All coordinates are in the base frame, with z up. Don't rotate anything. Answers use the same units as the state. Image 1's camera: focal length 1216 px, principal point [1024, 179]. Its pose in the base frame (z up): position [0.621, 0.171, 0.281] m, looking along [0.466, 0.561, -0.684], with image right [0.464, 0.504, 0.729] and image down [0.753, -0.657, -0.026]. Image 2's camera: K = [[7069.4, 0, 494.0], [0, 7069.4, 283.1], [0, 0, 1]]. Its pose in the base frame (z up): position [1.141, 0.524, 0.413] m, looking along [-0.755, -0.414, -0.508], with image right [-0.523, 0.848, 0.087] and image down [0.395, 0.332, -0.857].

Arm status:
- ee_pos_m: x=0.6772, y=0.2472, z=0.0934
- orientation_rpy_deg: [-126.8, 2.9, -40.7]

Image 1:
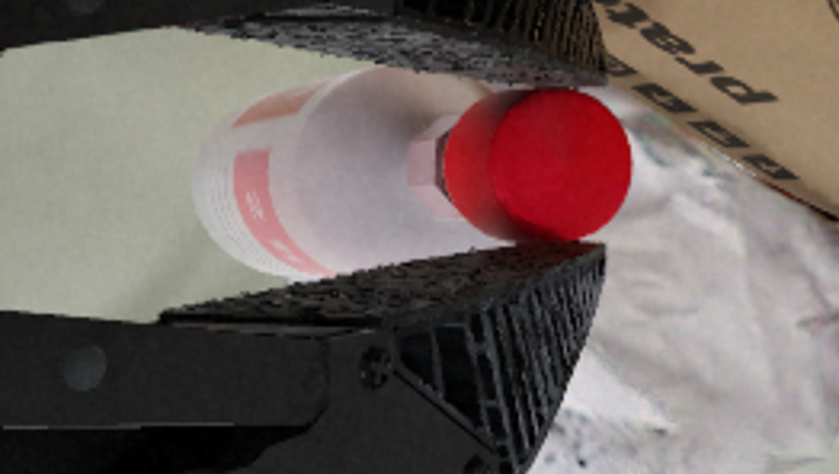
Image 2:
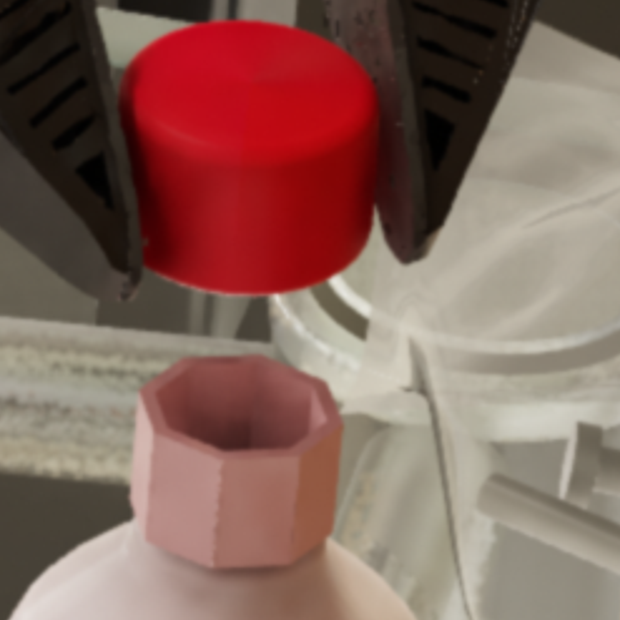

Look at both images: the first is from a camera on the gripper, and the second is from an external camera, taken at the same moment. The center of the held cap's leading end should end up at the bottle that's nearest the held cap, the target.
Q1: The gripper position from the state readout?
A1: x=0.6772, y=0.2472, z=0.0934
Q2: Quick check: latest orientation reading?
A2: [-126.8, 2.9, -40.7]
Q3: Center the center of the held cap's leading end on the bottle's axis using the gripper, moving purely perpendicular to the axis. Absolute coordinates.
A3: x=0.6787, y=0.2501, z=0.0934
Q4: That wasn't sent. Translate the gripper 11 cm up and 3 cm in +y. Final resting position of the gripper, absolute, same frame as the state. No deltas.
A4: x=0.6772, y=0.2772, z=0.2034
